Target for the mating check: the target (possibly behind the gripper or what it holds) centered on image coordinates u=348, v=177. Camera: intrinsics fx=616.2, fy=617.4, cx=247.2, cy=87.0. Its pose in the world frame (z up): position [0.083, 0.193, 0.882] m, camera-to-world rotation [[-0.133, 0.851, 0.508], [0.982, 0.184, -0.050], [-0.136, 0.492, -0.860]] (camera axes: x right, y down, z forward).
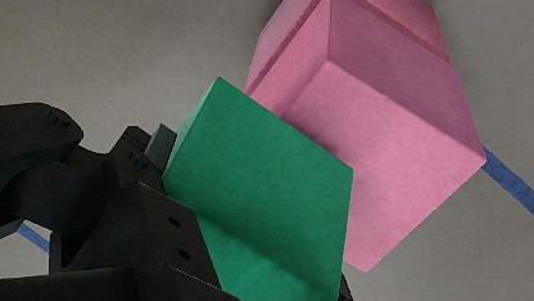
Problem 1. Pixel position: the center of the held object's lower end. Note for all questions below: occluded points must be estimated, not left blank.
(241, 173)

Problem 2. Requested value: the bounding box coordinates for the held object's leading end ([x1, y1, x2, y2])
[140, 74, 355, 257]

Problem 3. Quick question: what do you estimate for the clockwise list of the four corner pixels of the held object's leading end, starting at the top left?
(219, 74), (355, 169), (260, 257), (140, 178)

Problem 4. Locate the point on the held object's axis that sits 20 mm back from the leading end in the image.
(225, 218)

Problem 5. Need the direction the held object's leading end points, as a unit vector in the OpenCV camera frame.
[0.22, -0.50, 0.84]

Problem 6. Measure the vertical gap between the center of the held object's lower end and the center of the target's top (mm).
5

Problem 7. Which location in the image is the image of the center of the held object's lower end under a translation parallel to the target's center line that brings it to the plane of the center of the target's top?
(244, 163)

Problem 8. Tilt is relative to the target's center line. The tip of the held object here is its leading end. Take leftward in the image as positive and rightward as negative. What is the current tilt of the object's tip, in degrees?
-5°

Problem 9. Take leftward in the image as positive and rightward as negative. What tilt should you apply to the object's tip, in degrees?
5°

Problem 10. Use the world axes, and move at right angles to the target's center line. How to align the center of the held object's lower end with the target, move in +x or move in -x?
-x

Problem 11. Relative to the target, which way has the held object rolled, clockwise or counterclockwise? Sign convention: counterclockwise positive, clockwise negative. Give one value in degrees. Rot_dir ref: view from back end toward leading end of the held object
-2

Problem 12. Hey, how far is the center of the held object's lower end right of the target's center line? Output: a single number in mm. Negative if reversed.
-32

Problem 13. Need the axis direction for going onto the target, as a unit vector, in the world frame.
[0.00, 0.00, -1.00]

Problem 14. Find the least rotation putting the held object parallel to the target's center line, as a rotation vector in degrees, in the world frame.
[-5, -2, 0]

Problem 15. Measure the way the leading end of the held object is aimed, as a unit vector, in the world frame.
[-0.03, 0.08, -1.00]

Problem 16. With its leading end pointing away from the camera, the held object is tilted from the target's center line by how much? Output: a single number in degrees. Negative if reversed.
-1
